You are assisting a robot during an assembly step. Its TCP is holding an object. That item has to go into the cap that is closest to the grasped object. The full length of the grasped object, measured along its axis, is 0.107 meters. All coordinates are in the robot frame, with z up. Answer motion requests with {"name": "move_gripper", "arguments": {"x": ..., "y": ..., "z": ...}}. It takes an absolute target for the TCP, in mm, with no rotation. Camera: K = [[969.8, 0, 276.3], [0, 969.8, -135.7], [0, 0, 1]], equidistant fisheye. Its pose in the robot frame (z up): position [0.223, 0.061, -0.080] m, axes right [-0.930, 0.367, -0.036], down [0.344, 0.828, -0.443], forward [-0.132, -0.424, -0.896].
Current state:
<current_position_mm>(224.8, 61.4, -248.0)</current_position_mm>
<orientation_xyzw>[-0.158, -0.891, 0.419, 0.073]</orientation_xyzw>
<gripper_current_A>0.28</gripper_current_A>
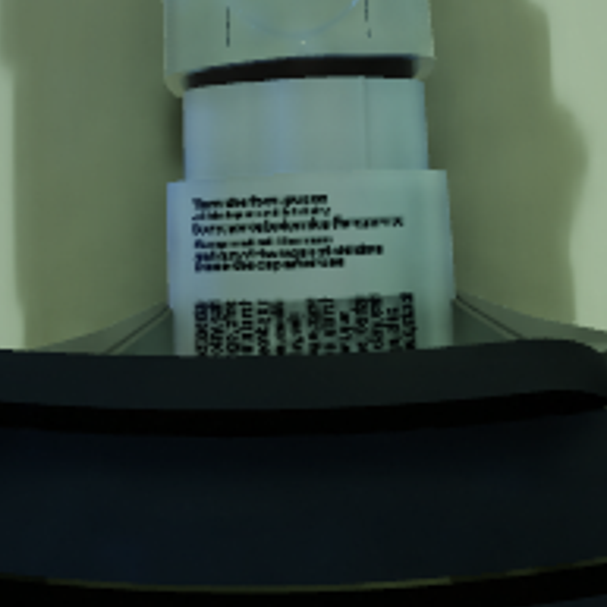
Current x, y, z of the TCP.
(224.8, 61.4, -248.0)
